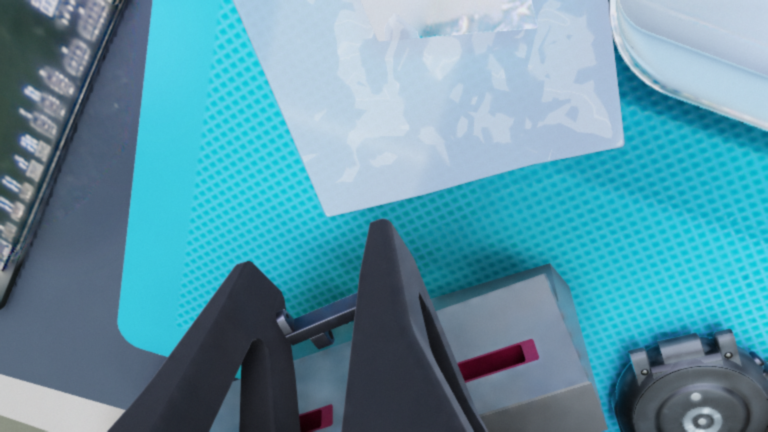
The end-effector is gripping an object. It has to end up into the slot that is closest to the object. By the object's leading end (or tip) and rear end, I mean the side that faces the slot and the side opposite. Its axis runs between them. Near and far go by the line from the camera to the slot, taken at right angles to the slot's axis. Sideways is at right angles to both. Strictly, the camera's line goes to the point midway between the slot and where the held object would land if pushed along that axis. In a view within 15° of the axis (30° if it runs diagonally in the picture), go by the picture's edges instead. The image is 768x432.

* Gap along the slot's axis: 21.8 mm
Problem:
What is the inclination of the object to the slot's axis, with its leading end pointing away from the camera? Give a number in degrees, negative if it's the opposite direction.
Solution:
-0.4
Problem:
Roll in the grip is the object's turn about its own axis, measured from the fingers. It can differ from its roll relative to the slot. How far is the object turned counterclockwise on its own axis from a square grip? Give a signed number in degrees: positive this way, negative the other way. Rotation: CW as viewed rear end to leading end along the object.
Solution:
7.4
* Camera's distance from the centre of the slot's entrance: 13.8 cm
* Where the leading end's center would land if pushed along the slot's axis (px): (400, 386)
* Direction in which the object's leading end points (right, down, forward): [0.41, 0.71, 0.57]
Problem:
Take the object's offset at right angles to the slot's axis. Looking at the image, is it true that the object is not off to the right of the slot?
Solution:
Yes
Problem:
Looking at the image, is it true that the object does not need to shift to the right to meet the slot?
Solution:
No
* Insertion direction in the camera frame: [0.40, 0.71, 0.58]
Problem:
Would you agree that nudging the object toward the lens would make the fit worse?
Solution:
No
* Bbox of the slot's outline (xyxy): [406, 344, 526, 398]
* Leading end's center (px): (361, 329)
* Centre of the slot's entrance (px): (464, 371)
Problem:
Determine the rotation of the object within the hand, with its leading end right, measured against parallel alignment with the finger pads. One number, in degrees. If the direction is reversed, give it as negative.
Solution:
1.7
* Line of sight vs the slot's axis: 38.3°
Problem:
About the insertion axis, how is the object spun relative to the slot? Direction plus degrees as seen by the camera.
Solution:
CCW 2.8°
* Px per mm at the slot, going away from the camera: 3.7
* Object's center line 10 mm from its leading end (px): (339, 299)
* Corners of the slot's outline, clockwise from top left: (406, 381), (520, 344), (526, 361), (409, 398)
